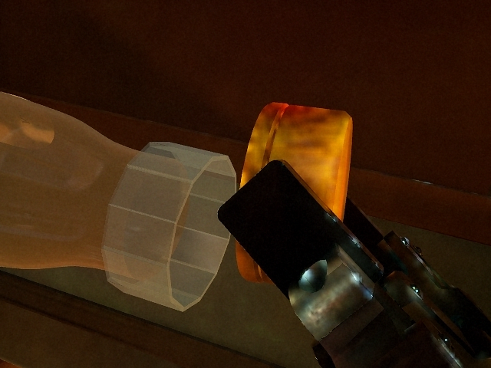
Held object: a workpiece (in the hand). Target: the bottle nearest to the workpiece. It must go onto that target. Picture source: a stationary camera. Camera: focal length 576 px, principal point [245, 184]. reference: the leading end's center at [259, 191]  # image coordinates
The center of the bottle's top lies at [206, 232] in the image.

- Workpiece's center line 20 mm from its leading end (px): [327, 200]
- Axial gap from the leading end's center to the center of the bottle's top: 12 mm
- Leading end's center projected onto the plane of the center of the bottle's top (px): [220, 181]

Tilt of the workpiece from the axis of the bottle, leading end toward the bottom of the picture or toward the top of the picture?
Down

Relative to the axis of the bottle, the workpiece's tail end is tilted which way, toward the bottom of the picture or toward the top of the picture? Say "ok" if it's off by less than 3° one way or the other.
Up
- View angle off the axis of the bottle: 69°
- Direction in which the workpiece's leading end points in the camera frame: [-0.97, -0.13, 0.22]

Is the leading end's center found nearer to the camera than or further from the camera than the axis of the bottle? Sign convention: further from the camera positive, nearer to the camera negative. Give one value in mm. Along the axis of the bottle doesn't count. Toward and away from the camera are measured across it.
1

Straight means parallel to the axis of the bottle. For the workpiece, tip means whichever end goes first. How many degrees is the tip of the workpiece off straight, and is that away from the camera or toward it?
5°, toward the camera
